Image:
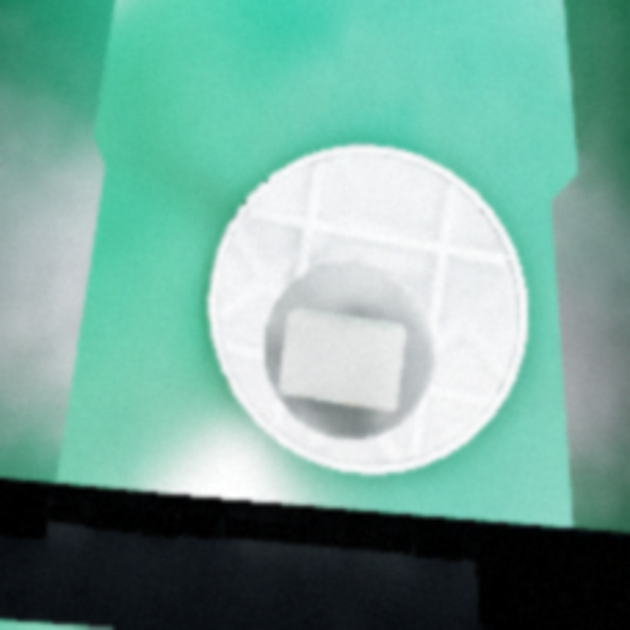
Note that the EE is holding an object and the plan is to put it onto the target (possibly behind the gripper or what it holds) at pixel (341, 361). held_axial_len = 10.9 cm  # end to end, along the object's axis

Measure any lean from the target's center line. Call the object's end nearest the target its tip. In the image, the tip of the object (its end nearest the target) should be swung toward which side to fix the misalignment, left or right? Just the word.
right
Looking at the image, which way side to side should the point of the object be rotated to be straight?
Right
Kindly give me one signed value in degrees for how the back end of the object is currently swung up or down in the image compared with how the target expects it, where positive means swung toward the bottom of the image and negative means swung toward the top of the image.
-15°
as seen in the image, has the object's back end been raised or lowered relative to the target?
it's been raised.
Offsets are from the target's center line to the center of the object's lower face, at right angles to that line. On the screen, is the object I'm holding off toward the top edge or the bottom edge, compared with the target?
top
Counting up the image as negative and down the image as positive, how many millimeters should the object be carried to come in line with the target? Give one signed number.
+5.1 mm
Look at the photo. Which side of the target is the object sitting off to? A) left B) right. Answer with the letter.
A
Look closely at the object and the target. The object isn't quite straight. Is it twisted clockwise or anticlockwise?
anticlockwise
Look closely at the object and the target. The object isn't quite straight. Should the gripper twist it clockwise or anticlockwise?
clockwise
